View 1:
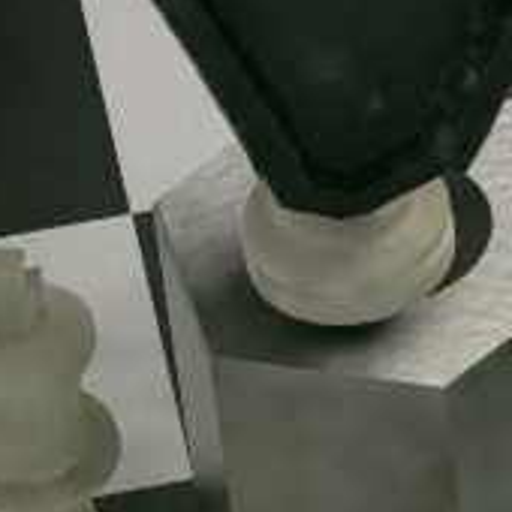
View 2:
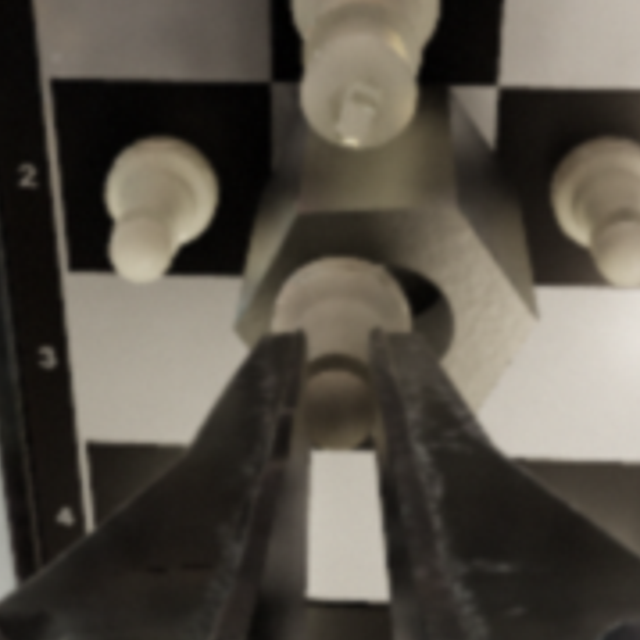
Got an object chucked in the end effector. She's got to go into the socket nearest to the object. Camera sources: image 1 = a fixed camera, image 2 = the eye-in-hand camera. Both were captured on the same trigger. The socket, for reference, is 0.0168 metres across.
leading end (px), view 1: (351, 254)
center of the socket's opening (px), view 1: (382, 228)
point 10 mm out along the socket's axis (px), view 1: (370, 134)
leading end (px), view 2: (342, 315)
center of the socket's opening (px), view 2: (384, 326)
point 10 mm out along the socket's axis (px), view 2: (383, 372)
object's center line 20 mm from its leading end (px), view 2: (336, 409)
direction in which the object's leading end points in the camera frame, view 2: [0.07, -0.44, 0.90]
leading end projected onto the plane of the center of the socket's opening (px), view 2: (343, 303)
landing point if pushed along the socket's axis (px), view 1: (355, 279)

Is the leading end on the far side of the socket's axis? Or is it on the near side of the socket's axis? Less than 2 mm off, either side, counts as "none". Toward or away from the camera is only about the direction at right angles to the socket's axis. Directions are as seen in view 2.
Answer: near side

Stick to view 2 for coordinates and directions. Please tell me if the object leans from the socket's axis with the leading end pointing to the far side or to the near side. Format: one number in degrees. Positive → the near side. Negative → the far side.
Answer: -1.4

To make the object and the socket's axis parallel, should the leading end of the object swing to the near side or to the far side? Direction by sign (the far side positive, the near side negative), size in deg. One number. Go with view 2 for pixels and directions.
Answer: -1.4
